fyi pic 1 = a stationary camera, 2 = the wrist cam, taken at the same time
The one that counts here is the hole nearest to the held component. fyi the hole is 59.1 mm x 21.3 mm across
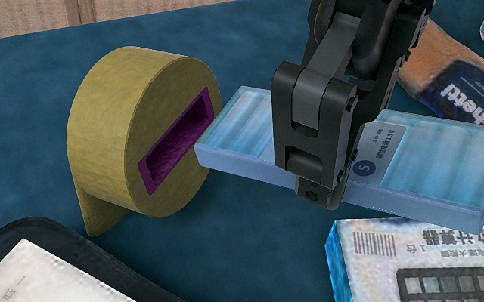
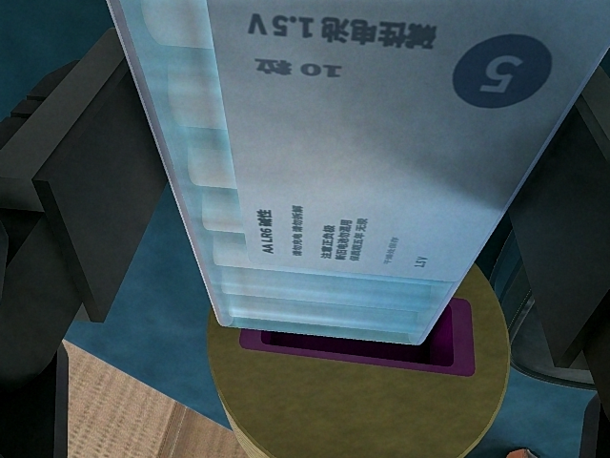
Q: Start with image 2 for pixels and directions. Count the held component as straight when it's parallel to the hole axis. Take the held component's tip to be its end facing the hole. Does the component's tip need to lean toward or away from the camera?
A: It needs to lean toward the camera.
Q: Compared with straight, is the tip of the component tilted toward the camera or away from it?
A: The tip is tilted 3° away from the camera.
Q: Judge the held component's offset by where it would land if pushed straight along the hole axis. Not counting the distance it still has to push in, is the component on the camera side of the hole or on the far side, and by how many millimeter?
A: On the camera side, 9 mm.
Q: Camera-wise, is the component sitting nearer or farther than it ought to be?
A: nearer
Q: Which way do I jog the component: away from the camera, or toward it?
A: away
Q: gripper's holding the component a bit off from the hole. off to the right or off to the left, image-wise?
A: to the left
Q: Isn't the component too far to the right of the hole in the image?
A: No
